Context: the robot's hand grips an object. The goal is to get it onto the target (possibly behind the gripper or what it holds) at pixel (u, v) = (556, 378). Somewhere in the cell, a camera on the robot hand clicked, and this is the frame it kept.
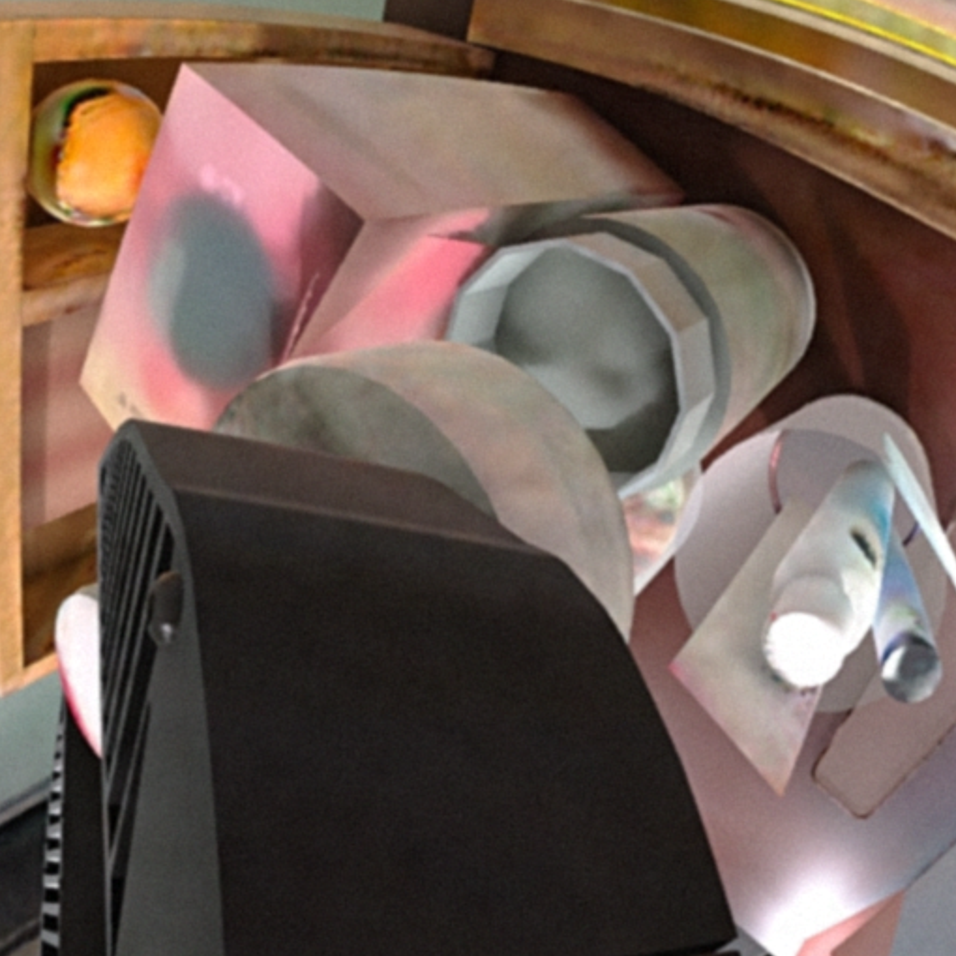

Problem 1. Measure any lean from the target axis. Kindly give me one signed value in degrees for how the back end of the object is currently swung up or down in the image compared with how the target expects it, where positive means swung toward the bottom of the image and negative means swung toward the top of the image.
-8°
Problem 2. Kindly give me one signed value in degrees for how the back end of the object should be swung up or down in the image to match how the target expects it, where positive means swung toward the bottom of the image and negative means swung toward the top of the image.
+8°
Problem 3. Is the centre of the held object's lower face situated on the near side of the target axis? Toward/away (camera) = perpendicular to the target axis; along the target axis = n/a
yes
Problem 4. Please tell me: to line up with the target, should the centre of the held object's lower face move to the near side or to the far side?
far side
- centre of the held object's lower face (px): (439, 559)
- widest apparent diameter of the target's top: 278 px
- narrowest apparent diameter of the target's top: 233 px
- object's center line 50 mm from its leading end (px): (141, 672)
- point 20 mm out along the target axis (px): (509, 401)
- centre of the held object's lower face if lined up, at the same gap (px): (372, 466)
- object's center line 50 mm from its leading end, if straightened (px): (168, 732)
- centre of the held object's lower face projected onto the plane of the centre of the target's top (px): (607, 446)
